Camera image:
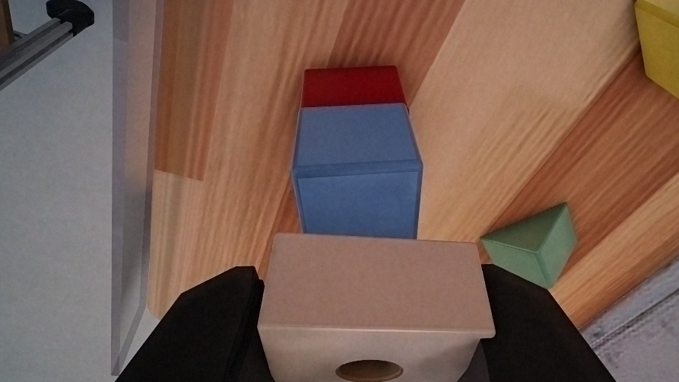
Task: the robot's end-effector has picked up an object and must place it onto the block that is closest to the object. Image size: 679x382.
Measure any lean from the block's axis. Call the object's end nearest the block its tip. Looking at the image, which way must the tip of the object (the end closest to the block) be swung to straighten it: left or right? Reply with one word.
left
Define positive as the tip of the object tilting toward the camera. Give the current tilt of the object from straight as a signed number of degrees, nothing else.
7.6
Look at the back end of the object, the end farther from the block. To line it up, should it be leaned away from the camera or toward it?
Toward it
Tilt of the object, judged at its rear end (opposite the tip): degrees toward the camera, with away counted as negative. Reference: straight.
-7.6°
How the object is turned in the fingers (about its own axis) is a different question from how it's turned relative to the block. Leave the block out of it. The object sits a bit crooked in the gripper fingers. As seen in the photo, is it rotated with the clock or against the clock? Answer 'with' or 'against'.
with
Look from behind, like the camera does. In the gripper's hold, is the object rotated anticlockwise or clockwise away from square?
It's rotated clockwise by 7.9 degrees.
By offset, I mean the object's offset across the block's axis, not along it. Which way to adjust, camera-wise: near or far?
Far.
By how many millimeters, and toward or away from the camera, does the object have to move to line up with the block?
22 mm away from the camera.
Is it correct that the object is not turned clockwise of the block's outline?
No
